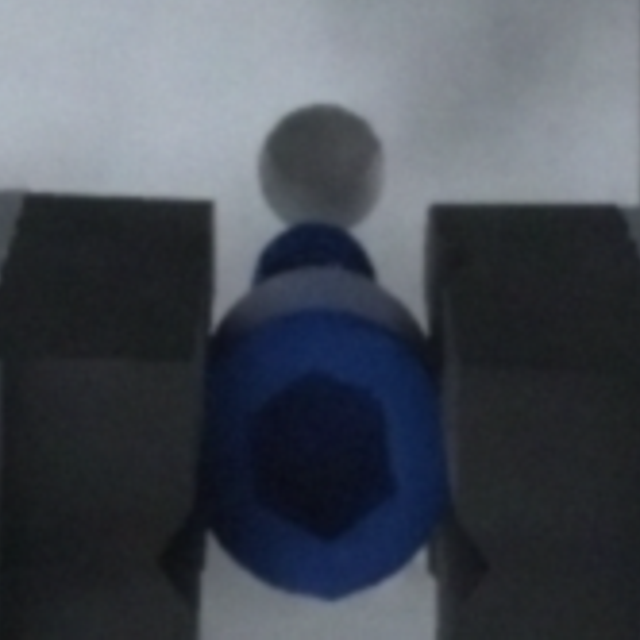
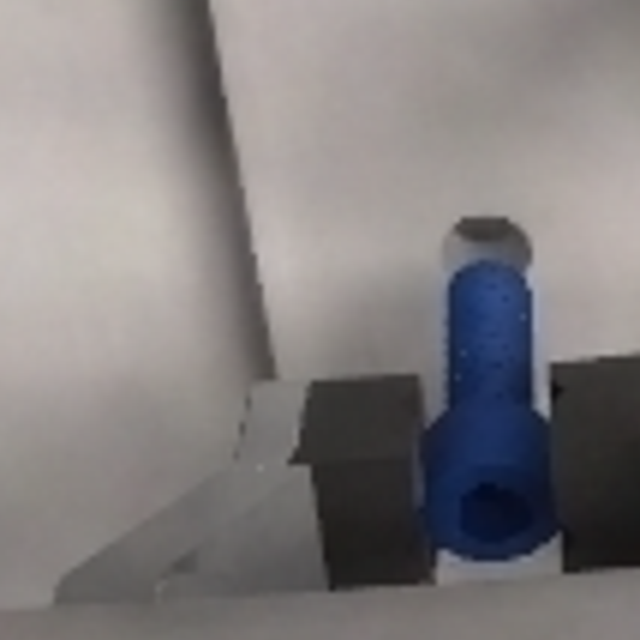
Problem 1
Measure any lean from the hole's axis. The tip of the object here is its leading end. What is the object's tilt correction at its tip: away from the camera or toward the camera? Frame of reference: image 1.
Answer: The tip needs 7° toward the camera.
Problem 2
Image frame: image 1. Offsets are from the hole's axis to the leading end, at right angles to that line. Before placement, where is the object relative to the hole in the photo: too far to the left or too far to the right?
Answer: It's too far to the left.
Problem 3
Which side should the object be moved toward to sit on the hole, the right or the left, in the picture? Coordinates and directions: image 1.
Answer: right
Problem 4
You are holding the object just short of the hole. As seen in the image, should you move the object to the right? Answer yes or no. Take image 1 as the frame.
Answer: Yes
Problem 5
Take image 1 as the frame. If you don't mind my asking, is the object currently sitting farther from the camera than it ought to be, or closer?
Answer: farther
